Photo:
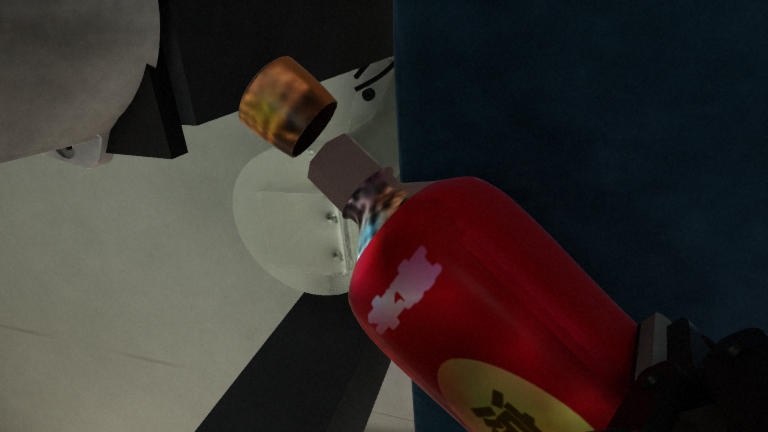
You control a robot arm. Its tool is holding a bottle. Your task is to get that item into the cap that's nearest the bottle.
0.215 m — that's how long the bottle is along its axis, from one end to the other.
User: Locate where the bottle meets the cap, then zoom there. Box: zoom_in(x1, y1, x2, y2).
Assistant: zoom_in(220, 50, 480, 310)
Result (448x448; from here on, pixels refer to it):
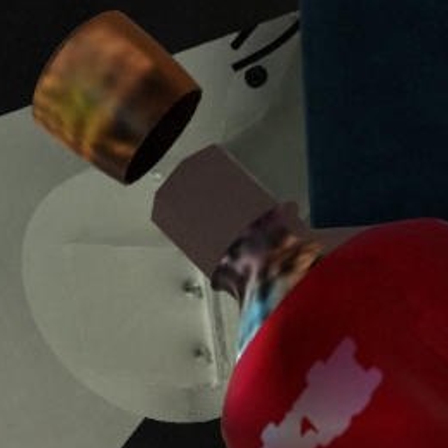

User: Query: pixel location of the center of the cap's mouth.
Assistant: [163, 137]

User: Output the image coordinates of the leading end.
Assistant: [190, 185]

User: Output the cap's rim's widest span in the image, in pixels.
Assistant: 118 px

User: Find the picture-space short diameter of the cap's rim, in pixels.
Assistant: 26 px

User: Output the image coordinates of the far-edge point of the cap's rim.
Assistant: [171, 145]

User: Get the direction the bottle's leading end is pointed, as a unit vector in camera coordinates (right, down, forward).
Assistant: [-0.69, -0.68, 0.24]

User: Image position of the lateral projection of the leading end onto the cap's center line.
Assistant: [198, 166]

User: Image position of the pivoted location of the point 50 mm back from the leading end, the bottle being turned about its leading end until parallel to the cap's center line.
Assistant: [353, 318]

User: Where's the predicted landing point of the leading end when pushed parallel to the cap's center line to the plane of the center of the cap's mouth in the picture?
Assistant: [156, 158]

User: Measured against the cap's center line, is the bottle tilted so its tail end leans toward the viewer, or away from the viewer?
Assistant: toward

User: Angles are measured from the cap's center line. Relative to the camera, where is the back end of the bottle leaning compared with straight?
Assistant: Toward the camera

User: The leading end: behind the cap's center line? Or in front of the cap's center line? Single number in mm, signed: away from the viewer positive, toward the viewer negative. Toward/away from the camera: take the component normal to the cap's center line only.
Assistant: 8.9

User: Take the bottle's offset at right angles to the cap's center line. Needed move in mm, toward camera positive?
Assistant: 8.9 mm

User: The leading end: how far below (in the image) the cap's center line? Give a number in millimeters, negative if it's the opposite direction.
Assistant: 4.6

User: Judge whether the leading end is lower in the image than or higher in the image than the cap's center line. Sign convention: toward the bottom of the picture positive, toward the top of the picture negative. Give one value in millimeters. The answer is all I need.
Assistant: 4.6

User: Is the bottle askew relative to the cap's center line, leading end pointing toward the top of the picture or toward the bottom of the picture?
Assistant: up

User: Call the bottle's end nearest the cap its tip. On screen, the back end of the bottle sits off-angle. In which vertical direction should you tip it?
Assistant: Up
